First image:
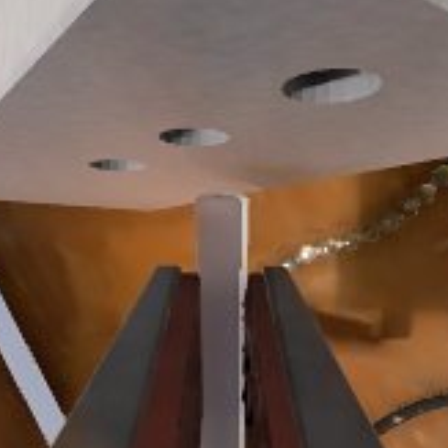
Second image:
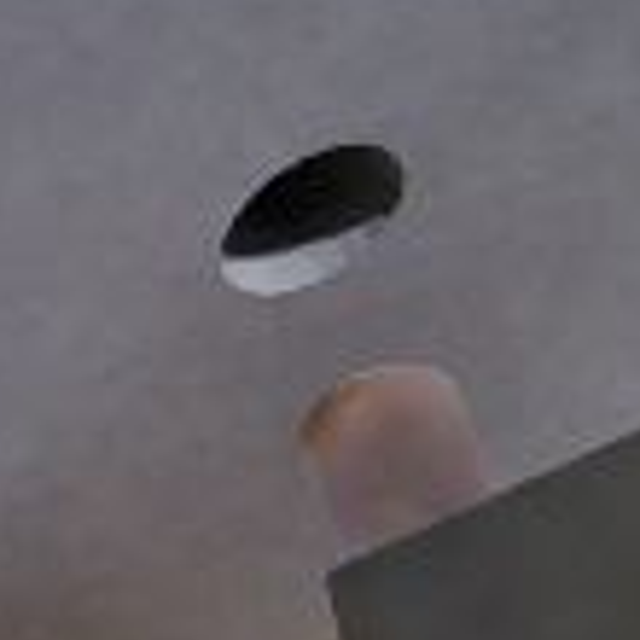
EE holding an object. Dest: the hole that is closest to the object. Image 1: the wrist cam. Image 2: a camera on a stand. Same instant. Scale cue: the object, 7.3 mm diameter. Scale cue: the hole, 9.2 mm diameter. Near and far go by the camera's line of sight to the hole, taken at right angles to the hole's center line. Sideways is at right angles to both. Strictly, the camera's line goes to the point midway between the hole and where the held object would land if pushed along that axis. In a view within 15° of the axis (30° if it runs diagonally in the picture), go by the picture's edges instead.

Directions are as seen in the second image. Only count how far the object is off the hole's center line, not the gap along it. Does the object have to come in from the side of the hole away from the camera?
Yes
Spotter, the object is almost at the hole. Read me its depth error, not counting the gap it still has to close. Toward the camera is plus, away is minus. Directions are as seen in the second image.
-4.2 mm
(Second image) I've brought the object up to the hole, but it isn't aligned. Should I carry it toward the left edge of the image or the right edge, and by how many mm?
The right edge, 2.3 mm
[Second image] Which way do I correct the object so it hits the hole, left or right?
right
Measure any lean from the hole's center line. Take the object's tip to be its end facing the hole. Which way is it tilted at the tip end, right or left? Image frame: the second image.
right
